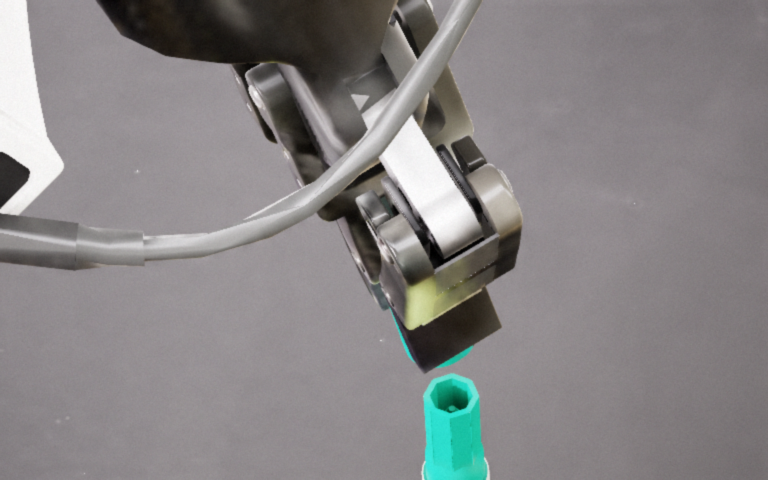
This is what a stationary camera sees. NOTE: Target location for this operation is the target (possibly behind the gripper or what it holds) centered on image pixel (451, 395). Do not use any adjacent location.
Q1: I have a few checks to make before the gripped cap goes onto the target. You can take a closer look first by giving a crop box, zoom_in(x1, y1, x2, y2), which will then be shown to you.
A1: zoom_in(380, 280, 570, 470)
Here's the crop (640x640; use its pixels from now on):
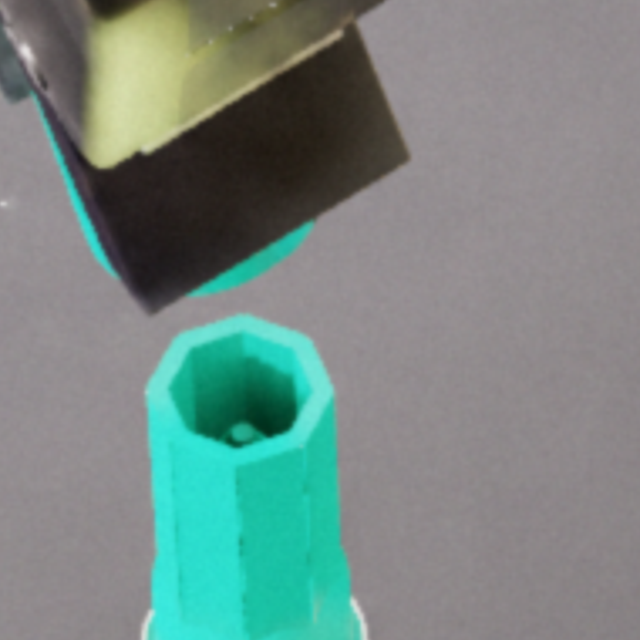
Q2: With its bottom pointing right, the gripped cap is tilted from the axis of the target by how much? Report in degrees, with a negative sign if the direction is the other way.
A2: +12
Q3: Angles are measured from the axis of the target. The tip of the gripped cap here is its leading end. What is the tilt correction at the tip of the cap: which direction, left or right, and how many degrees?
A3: Left, 12°
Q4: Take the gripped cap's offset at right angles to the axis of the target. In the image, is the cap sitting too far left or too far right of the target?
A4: Left
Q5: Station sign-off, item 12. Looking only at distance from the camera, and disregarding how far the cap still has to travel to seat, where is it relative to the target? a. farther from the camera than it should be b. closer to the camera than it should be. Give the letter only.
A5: a
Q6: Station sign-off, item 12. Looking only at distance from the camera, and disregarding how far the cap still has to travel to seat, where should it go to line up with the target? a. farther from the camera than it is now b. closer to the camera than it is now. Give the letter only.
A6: b
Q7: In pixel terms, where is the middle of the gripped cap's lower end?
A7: (206, 197)
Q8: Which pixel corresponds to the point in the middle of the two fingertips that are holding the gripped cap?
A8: (197, 108)
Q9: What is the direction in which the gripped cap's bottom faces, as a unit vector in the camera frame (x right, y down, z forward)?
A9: [0.26, 0.61, 0.75]
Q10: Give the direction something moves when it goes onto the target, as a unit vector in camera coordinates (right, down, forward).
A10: [0.05, 0.63, 0.78]
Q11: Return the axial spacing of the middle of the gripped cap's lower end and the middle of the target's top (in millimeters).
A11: 17.6 mm
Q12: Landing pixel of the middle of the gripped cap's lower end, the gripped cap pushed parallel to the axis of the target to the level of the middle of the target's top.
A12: (214, 348)
